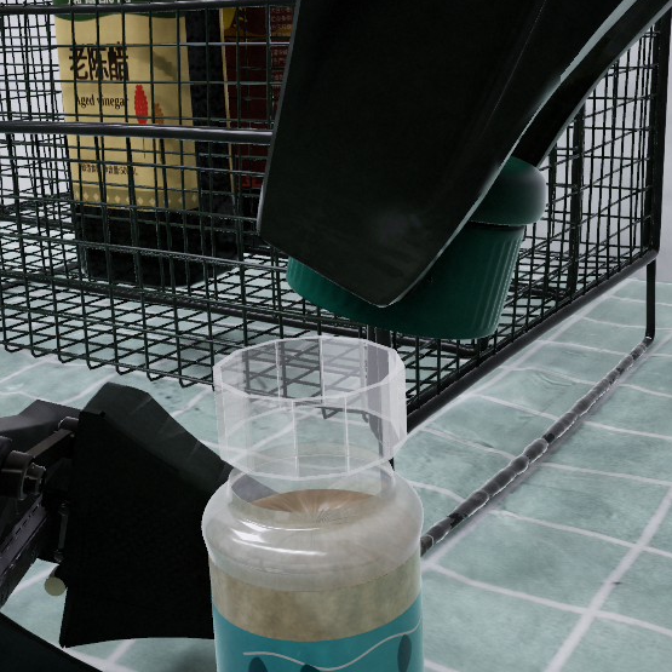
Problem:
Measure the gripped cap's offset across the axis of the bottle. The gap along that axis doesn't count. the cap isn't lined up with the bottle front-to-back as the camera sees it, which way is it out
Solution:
forward, toward the camera

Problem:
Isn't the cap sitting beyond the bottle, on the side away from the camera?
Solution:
No

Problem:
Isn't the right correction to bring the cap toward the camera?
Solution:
No

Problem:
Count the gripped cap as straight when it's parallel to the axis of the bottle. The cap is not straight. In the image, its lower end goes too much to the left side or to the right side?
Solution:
left

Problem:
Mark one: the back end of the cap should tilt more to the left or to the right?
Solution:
left

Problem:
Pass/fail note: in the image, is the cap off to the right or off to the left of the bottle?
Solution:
Off to the right
